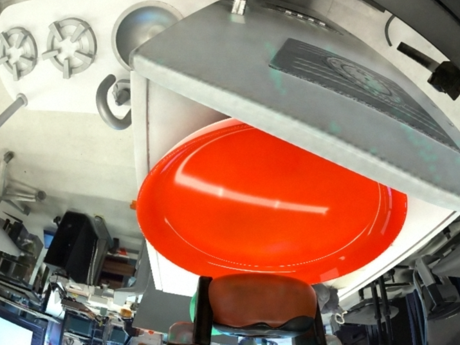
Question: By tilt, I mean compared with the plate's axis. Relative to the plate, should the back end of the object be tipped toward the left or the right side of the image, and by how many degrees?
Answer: Toward the right side, 2 degrees
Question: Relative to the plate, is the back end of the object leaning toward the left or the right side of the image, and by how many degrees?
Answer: Toward the left side, 2 degrees
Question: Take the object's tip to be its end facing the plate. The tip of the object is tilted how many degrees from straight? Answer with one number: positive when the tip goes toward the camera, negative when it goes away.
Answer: +8°
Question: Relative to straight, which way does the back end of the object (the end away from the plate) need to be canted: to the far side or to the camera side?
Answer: Camera side
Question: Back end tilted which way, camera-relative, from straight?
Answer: Away from the camera.
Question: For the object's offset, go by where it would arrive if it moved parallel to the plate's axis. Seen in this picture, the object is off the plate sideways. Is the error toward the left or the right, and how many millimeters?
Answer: Toward the left, 7.1 mm
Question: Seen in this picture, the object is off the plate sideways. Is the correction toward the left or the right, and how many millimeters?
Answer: Toward the right, 7.1 mm
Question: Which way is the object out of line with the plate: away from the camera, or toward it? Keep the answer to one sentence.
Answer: It is out of line toward the camera.
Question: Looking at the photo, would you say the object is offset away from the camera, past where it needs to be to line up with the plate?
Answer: No
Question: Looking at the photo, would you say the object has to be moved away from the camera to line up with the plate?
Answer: Yes
